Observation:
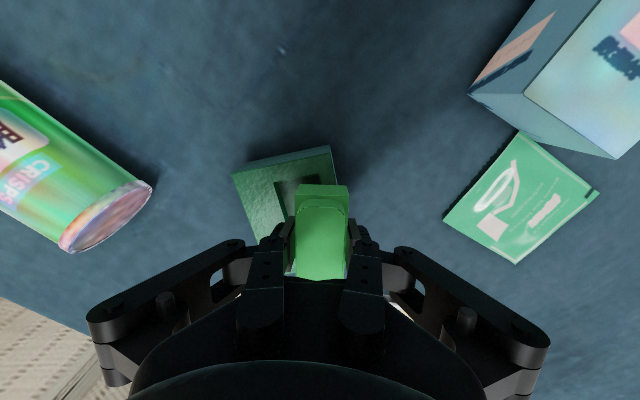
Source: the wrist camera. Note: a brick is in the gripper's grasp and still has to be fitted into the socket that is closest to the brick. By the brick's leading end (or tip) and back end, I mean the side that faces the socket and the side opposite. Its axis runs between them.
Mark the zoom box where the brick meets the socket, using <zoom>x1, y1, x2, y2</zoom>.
<zoom>250, 120, 410, 280</zoom>
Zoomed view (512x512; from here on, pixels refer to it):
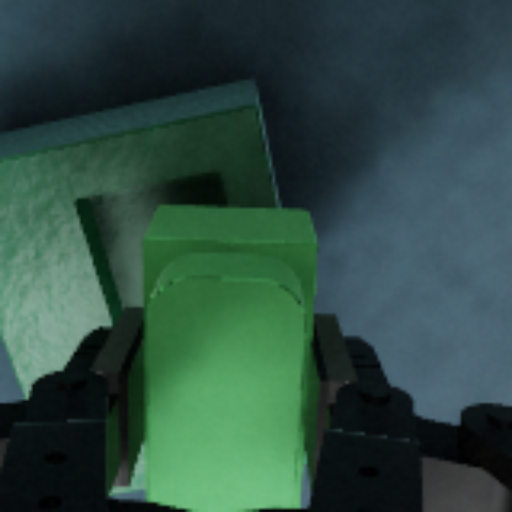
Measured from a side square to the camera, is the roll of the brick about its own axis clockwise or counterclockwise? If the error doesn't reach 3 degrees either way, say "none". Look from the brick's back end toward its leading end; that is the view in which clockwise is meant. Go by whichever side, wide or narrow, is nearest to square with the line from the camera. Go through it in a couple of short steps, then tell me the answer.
Across its leading end, its midline runs from (158, 341) to (301, 347)
Square to the camera, that would run from (158, 339) to (300, 349)
So it's rolled about 2° counterclockwise
So: none
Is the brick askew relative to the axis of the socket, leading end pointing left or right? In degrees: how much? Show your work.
Leading end at (229, 344)
30 mm back along its center line: (224, 417)
If it were straight, that would be at (226, 426)
The difference has a component of 3.6 px left
At about 5.39 px/mm, that's 3.6 / 5.39 = 0.7 mm
Its back end leans asin(0.7 / 30) = 1° that way, so its leading end points right
So: 1 degree right
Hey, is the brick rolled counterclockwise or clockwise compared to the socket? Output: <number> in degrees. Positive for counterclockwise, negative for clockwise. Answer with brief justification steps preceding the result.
Across its leading end, its midline runs from (158, 341) to (301, 347)
Matched to the socket, that would run from (160, 356) to (299, 332)
So it's rolled about 14° clockwise
So: -14
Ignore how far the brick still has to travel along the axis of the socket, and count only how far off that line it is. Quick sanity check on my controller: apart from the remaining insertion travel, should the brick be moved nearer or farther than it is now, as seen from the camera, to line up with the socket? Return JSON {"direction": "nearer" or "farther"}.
{"direction": "farther"}
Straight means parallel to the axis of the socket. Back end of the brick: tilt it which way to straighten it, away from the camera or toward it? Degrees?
Away from the camera, 4°
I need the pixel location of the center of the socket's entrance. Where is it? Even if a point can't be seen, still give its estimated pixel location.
(179, 311)
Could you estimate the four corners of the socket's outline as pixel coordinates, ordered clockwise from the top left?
(73, 199), (219, 169), (274, 409), (146, 431)
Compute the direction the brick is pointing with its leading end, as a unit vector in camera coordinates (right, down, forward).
[0.04, -0.33, 0.94]
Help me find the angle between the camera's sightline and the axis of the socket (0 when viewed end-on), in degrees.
28
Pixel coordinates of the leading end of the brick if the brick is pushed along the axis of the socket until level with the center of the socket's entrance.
(230, 305)
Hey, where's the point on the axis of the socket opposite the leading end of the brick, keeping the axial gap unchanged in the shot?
(173, 350)
